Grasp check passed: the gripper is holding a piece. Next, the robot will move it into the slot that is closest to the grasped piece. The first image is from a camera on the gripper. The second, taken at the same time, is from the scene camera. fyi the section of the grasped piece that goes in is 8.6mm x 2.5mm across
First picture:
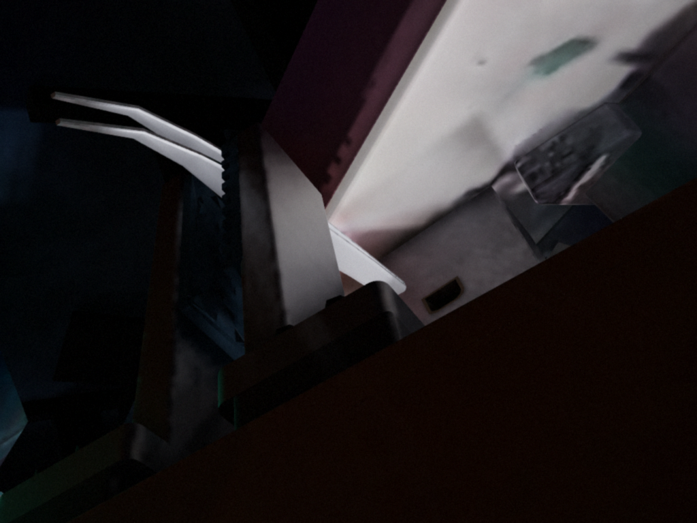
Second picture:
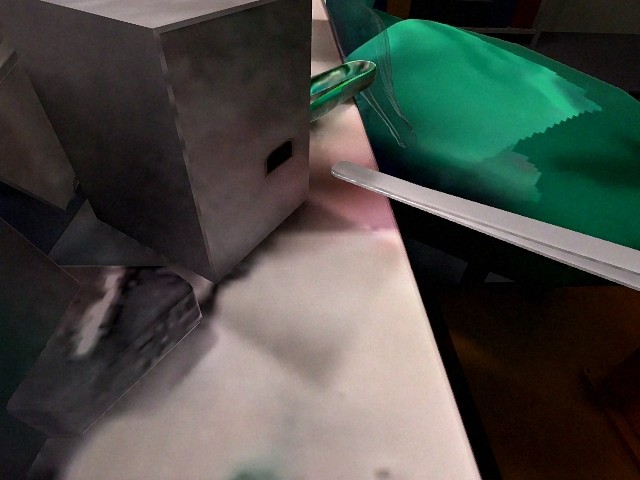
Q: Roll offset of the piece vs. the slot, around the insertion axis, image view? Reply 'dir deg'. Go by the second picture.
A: cw 6
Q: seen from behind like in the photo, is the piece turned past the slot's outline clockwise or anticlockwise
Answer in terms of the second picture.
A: clockwise
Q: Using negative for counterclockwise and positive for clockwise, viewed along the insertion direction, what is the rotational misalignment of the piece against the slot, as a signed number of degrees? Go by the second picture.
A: +6°
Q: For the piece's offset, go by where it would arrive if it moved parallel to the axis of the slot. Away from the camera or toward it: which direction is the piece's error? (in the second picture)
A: Away from the camera.
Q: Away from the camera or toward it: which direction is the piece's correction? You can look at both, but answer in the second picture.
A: Toward the camera.
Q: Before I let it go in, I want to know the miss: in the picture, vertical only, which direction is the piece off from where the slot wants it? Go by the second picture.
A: Up
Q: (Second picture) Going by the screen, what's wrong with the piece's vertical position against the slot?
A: It's high
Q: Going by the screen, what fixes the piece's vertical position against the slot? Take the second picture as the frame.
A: Bring it lower
